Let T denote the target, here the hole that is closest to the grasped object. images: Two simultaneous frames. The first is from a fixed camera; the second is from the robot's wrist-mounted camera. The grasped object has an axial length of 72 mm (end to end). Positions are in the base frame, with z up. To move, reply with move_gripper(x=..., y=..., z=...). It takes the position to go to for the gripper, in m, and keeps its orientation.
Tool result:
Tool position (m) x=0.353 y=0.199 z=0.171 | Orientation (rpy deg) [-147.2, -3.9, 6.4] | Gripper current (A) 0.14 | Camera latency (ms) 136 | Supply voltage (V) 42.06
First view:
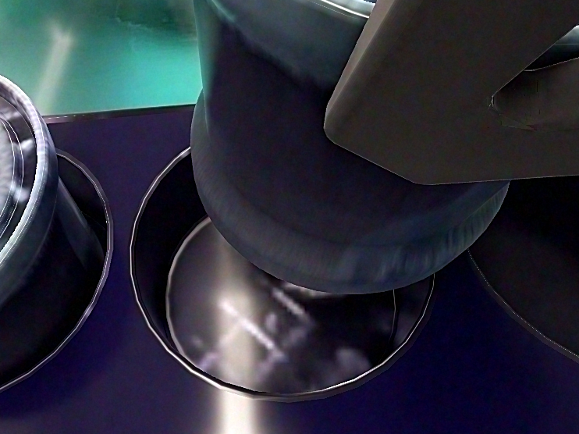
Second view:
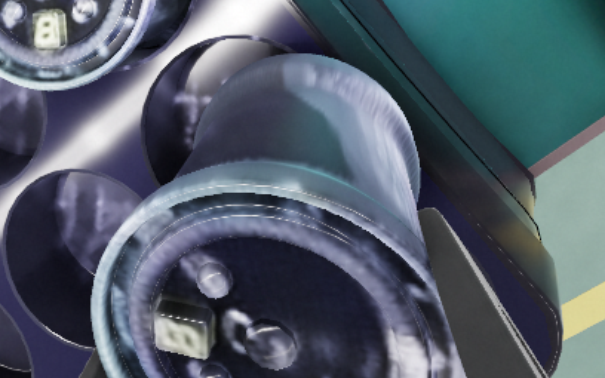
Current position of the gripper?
x=0.353 y=0.199 z=0.171
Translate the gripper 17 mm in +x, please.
move_gripper(x=0.370, y=0.199, z=0.171)
